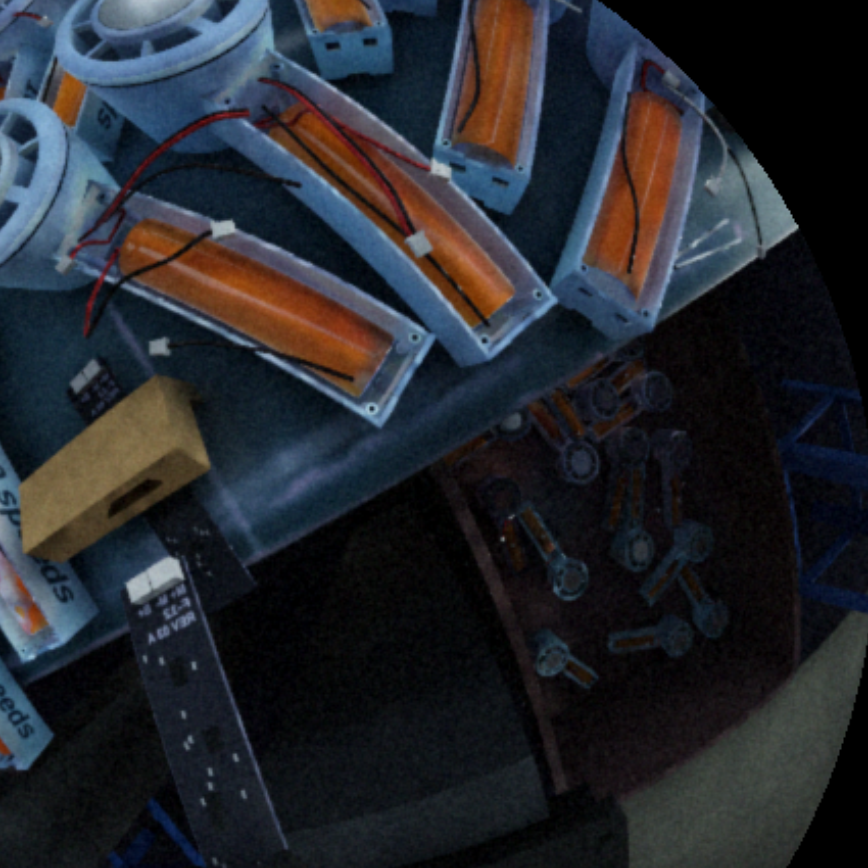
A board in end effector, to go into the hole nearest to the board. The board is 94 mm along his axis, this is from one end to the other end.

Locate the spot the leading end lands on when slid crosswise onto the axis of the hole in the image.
[147, 581]
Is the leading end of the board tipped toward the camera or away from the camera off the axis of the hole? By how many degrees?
away, 2 degrees
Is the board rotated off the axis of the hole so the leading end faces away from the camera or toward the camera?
away
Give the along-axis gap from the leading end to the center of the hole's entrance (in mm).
24 mm
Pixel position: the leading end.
[144, 572]
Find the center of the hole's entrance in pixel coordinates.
[129, 498]
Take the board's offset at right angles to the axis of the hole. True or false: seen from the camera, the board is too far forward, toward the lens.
True
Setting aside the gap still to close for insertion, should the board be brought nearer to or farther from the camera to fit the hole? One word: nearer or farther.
farther
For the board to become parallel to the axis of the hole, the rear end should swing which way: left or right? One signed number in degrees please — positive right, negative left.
-3
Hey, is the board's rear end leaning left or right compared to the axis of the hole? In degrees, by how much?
right, 3 degrees
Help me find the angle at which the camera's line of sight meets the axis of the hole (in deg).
58 degrees
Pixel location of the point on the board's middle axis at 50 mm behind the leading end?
[213, 790]
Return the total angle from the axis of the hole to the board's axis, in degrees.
4 degrees
